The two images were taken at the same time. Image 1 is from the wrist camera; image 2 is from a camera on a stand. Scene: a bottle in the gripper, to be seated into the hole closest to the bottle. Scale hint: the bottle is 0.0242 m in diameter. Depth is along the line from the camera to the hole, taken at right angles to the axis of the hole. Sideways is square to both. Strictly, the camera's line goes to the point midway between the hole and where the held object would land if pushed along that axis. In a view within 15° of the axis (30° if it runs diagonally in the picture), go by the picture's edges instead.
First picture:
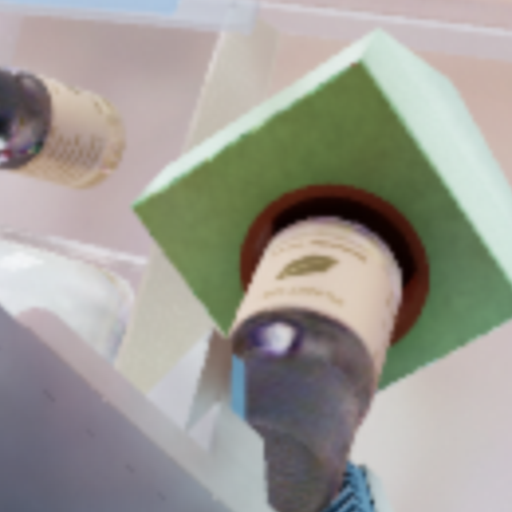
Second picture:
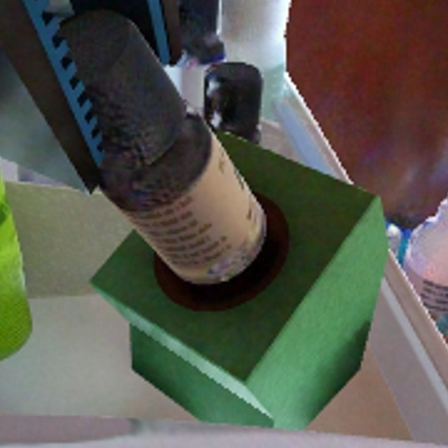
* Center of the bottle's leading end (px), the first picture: (331, 279)
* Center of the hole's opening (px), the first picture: (333, 274)
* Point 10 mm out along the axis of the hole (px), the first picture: (324, 298)
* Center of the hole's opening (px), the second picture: (220, 246)
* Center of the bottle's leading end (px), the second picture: (218, 239)
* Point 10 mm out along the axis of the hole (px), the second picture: (205, 223)
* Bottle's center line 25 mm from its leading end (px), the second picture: (169, 175)
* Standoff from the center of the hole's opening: 3.1 mm
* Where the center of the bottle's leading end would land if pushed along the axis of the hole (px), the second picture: (222, 246)
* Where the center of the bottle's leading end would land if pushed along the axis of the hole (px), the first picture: (334, 272)
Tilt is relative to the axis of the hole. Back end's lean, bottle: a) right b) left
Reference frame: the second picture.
b
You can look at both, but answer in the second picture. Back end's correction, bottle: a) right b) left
a
